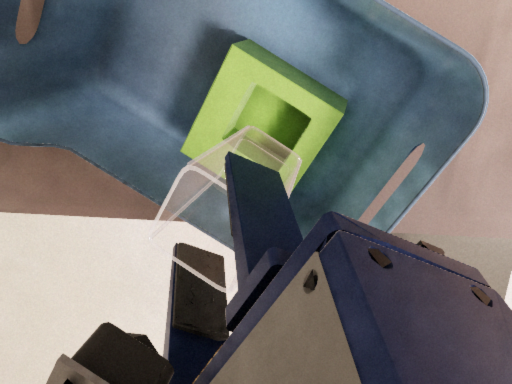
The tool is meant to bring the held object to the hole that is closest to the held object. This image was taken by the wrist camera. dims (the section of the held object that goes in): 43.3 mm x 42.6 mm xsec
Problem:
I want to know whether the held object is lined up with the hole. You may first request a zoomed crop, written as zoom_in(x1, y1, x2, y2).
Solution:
zoom_in(120, 30, 400, 310)
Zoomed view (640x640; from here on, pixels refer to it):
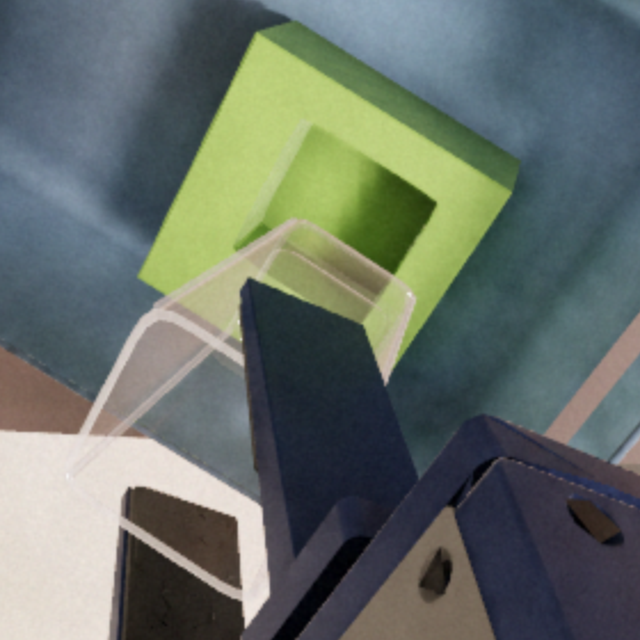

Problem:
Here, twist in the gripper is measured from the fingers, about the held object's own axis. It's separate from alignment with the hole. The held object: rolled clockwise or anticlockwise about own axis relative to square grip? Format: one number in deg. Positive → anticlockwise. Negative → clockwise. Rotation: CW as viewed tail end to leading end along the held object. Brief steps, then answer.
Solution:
Across its leading end, its midline runs from (260, 270) to (383, 351)
Square in the fingers, that would run from (260, 270) to (383, 350)
So it's rolled about 0°
Answer: 0

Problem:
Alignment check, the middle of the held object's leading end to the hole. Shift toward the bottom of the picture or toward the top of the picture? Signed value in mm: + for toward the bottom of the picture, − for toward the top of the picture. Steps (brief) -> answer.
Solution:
Leading end at (321, 310), hole at (330, 227)
Gap along the axis ≈ 7.4 mm
Pushed straight in, it lands at (328, 301)
Its miss has a component of 74.4 px toward the bottom of the picture
Scale that way ≈ 3.43 px/mm
Offset = 74.4 / 3.43 = 21.7 mm
Answer: -21.7

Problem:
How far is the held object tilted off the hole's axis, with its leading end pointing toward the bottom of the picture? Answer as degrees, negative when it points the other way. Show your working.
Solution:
Leading end at (321, 310)
50 mm back along its center line: (268, 380)
If it were straight, that would be at (270, 383)
The difference has a component of 3.2 px toward the top of the picture
At about 3.92 px/mm, that's 3.2 / 3.92 = 0.8 mm
Its tail end leans asin(0.8 / 50) = 1° that way, so its leading end points toward the bottom of the picture
Answer: 1
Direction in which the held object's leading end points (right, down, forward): [0.26, -0.38, 0.89]
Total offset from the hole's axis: 21.7 mm
